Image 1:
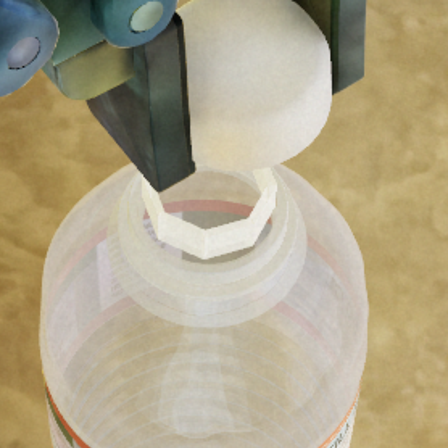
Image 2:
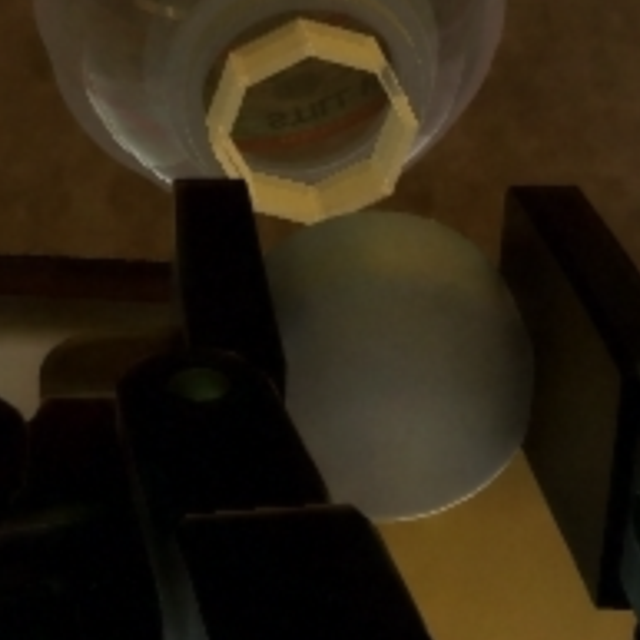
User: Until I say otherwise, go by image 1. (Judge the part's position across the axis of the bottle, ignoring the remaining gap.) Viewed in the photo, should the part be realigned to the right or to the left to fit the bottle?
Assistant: Left
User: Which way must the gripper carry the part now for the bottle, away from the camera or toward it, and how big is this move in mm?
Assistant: Away from the camera, 4 mm.
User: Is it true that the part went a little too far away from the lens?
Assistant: No
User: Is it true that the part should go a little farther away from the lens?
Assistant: Yes
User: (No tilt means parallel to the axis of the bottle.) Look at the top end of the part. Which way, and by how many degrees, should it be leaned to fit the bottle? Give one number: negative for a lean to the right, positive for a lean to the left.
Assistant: -4°
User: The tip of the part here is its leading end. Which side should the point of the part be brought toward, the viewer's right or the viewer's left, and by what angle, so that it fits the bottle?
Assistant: The viewer's left, 4°
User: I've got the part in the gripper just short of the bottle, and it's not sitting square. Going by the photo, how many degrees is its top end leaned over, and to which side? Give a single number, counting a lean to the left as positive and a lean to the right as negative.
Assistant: 4°
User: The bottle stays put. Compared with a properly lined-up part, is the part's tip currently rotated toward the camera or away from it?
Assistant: The tip is rotated 2° toward the camera.
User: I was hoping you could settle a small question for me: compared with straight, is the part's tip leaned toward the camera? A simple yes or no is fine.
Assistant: Yes
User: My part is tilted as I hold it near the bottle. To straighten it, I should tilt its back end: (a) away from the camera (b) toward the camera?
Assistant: b
